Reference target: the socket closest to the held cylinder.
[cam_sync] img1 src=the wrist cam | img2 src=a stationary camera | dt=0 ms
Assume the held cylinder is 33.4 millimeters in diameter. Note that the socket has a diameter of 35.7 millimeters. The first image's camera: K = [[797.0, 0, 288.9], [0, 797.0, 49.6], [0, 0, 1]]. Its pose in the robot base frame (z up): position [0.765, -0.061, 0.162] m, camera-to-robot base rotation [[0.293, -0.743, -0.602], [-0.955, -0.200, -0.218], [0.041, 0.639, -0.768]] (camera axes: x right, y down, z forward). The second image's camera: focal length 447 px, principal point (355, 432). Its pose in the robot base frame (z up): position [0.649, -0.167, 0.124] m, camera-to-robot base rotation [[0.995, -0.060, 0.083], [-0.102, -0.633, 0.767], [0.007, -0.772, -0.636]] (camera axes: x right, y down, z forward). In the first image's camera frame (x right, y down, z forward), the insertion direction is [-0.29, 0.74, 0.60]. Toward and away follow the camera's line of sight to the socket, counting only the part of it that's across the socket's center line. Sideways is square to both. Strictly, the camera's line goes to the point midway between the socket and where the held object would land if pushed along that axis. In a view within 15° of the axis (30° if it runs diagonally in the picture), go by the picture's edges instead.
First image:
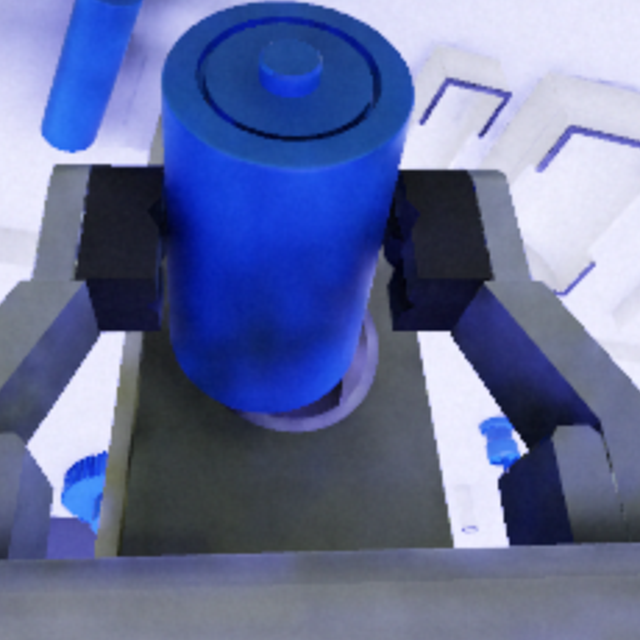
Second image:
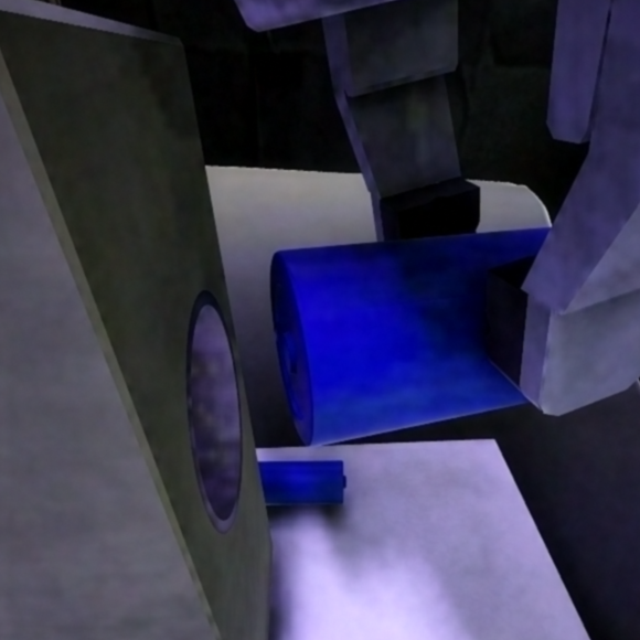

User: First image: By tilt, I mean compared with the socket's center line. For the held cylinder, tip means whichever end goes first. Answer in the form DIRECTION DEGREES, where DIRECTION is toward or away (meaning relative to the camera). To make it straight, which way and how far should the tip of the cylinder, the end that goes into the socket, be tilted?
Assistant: toward 5
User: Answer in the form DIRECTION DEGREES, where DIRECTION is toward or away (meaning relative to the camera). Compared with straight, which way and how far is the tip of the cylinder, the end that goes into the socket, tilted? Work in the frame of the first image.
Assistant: away 5
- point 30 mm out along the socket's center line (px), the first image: (332, 231)
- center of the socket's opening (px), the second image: (221, 414)
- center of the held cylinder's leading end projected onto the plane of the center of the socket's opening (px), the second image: (218, 357)
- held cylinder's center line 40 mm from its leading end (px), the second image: (486, 325)
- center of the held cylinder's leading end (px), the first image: (264, 322)
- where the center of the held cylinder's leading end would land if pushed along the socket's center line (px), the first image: (247, 356)
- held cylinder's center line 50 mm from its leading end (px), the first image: (285, 116)
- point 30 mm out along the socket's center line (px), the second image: (394, 404)
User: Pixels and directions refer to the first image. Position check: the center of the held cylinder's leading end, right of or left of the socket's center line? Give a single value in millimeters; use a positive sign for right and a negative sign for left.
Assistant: -3.0
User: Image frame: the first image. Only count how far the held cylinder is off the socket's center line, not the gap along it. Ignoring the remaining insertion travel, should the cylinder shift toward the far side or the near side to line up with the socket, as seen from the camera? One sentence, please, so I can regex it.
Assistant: It should shift toward the far side.
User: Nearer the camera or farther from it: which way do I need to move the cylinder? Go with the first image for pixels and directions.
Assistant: Farther from it.
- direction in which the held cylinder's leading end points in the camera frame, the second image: [-0.95, 0.19, -0.25]
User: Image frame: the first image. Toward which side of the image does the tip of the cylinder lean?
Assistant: Right
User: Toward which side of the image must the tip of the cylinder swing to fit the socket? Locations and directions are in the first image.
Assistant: Left
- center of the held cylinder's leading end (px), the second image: (286, 354)
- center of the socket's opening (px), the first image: (281, 326)
